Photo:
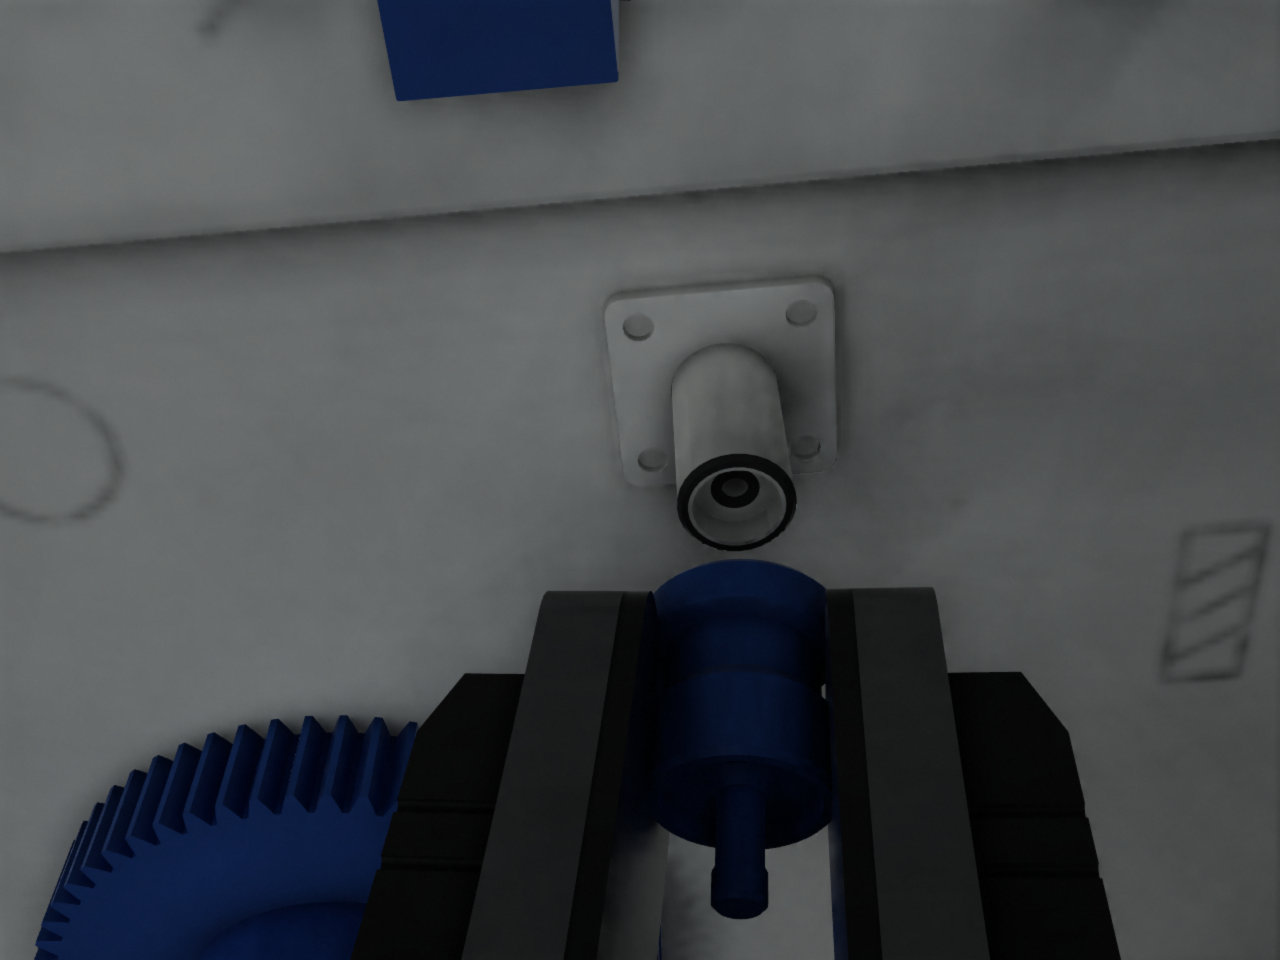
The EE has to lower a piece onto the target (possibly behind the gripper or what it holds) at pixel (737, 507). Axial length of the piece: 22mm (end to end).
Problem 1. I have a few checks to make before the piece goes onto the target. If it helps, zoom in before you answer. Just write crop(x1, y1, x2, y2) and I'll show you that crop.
crop(300, 290, 970, 960)
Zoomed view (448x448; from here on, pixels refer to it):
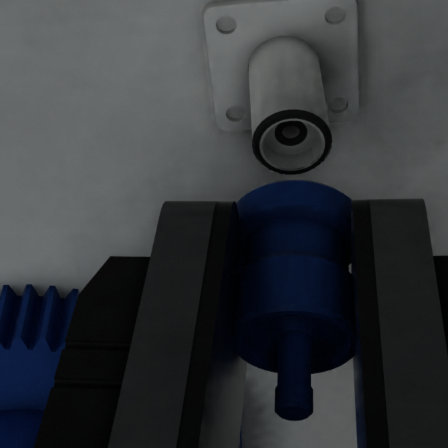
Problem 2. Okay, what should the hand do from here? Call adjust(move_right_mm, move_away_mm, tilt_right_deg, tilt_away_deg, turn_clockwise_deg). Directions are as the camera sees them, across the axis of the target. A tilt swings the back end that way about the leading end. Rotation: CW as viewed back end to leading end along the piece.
adjust(0.4, -5.7, 5, -12, 0)
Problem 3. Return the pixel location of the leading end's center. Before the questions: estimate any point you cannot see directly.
(296, 218)
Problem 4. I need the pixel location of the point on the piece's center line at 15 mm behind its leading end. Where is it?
(294, 347)
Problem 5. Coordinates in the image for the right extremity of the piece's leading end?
(362, 217)
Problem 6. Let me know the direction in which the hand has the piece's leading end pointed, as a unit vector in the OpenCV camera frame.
[0.06, -0.74, 0.67]
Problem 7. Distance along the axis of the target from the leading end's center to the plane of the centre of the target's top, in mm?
5 mm
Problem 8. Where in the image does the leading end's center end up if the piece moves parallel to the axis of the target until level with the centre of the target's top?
(292, 187)
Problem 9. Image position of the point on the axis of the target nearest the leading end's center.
(295, 175)
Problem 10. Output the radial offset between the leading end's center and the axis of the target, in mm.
6
